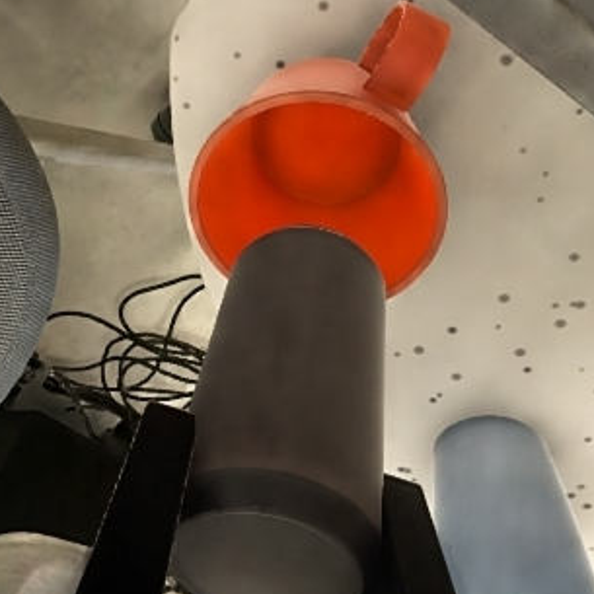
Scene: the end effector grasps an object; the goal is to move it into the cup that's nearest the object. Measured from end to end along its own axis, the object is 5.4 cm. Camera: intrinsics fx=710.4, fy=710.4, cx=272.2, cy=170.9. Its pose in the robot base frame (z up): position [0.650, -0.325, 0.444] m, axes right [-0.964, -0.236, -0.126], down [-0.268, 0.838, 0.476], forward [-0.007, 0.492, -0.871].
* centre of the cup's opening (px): (314, 213)
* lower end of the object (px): (309, 277)
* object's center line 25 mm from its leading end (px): (292, 383)
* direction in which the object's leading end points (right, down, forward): [0.14, -0.51, 0.85]
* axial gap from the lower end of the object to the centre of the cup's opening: 31.0 mm
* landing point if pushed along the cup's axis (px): (320, 192)

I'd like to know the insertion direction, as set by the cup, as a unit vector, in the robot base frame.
[0.00, 0.00, -1.00]

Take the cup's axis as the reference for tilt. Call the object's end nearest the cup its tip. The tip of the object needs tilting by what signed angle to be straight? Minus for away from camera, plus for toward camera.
-3°

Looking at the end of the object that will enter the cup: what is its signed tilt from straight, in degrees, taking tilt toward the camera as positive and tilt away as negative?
3°

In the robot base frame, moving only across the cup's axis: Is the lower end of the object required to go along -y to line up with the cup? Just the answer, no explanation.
no

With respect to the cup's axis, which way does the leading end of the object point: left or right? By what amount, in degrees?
1° right

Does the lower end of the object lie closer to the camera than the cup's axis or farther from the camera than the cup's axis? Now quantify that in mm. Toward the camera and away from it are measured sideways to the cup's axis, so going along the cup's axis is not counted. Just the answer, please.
5.6 mm closer

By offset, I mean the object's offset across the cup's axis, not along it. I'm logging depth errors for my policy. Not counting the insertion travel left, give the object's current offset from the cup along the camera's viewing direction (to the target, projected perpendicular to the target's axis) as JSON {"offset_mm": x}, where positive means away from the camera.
{"offset_mm": -5.6}

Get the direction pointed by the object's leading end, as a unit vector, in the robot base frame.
[-0.01, -0.05, -1.00]
